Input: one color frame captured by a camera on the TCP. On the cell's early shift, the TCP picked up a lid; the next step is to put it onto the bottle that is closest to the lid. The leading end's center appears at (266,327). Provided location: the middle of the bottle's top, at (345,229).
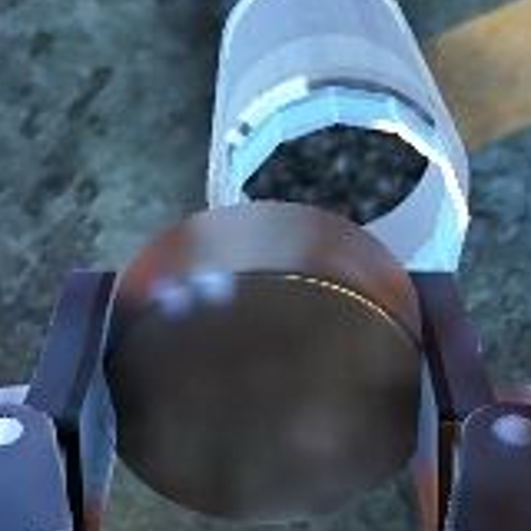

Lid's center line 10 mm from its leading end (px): (266,377)
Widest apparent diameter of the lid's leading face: 309 px
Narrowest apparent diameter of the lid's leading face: 243 px
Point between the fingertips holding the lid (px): (267,319)
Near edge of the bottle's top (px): (336,115)
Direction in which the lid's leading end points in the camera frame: [-0.01, -0.46, 0.89]
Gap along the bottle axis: 15.8 mm
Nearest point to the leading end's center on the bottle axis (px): (353,281)
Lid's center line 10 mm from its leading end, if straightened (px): (267,368)
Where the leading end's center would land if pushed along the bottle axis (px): (265,273)
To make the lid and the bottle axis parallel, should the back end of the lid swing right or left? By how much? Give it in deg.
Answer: 2° right
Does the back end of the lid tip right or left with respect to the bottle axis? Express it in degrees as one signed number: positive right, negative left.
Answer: -2
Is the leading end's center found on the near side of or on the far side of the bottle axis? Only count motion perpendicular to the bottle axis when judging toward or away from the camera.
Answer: Far side
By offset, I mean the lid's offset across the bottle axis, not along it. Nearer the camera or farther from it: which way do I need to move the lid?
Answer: Nearer the camera.
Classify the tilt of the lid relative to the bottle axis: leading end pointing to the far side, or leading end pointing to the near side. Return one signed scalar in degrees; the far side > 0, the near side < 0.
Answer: -8
